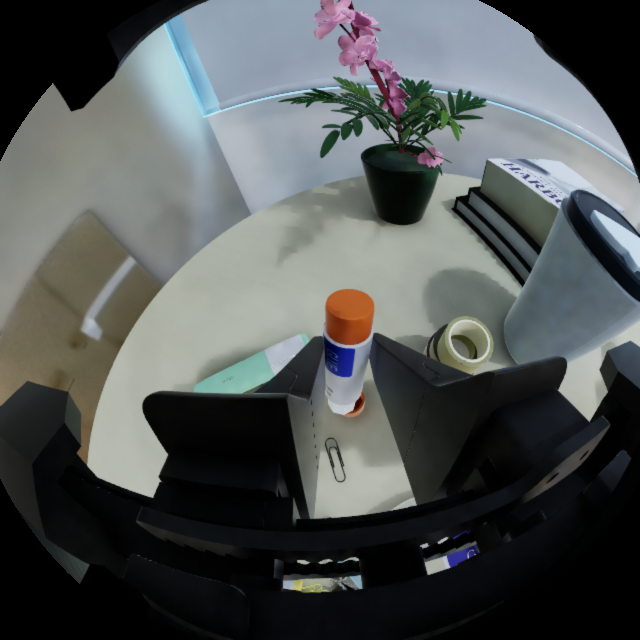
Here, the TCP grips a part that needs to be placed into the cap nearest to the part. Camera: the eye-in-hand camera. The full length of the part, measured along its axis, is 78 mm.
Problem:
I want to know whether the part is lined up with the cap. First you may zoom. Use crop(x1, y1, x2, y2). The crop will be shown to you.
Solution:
crop(290, 340, 400, 450)
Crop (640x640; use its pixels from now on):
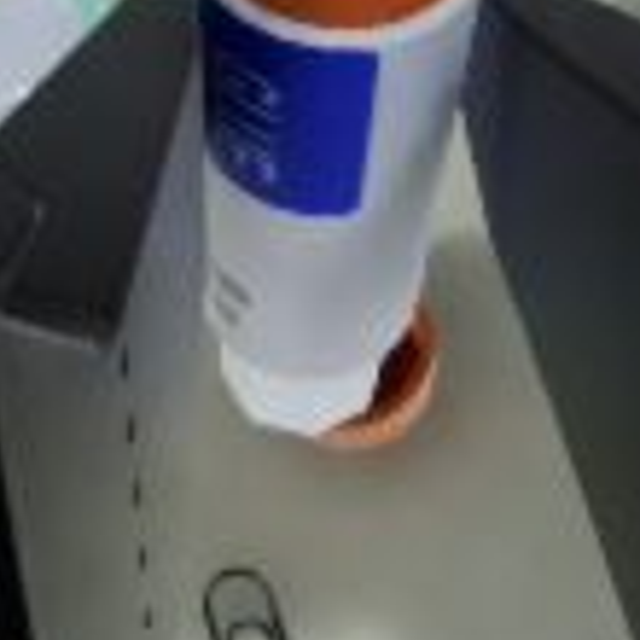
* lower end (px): [302, 363]
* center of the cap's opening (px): [343, 340]
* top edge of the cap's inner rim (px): [340, 266]
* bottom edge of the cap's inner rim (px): [346, 416]
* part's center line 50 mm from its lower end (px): [329, 65]
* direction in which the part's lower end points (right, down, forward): [0.03, 0.72, 0.69]
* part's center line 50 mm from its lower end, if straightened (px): [243, 229]
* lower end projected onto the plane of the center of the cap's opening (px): [315, 394]
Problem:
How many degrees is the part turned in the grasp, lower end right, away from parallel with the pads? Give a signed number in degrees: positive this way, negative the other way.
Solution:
0
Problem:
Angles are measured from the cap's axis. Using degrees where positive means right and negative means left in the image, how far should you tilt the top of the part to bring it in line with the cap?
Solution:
-8°
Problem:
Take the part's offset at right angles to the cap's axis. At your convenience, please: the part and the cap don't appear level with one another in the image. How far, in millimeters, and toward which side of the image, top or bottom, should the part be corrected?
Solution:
Toward the top, 6 mm
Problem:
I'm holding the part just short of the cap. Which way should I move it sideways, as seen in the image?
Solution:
Right.
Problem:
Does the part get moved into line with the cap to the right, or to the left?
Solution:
right
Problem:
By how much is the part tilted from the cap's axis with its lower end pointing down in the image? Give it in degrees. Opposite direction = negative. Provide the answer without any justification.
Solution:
15
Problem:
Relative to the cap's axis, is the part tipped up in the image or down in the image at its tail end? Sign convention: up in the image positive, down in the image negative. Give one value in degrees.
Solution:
15
